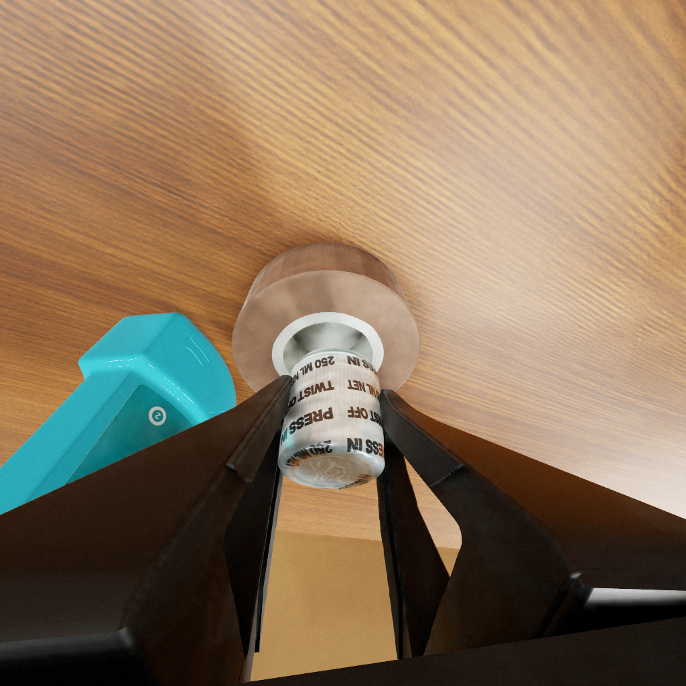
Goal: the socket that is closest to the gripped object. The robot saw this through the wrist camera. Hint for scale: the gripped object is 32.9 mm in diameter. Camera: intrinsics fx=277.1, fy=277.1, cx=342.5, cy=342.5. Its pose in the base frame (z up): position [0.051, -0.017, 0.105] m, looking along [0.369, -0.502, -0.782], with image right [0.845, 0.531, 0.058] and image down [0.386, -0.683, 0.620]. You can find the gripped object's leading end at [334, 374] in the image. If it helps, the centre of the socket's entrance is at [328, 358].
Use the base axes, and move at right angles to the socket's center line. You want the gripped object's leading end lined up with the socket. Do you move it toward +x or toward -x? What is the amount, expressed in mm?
5 mm -x
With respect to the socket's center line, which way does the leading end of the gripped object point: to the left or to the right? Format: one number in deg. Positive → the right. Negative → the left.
3
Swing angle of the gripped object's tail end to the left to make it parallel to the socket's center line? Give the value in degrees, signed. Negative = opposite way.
-3
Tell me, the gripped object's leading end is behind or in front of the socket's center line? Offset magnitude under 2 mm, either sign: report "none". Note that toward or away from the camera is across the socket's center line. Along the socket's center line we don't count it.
Behind
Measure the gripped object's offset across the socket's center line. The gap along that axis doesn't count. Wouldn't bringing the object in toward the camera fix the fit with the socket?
Yes
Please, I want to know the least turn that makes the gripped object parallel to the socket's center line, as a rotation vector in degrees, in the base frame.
[-7, 0, 0]
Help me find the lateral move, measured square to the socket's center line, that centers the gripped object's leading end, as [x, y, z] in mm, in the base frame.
[-4.6, 3.4, 0.0]
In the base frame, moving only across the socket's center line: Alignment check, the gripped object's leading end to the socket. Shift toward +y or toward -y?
+y
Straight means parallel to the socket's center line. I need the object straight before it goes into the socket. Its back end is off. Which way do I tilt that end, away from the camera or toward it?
Toward the camera.
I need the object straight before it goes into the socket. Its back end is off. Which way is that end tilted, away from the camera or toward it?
Away from the camera.
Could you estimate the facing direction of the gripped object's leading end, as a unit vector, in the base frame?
[0.00, 0.11, -0.99]
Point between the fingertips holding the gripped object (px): [332, 403]
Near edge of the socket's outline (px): [326, 321]
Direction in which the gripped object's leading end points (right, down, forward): [0.00, -0.70, 0.72]
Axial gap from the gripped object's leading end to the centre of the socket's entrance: 3 mm
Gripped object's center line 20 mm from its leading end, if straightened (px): [336, 417]
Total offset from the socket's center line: 6 mm
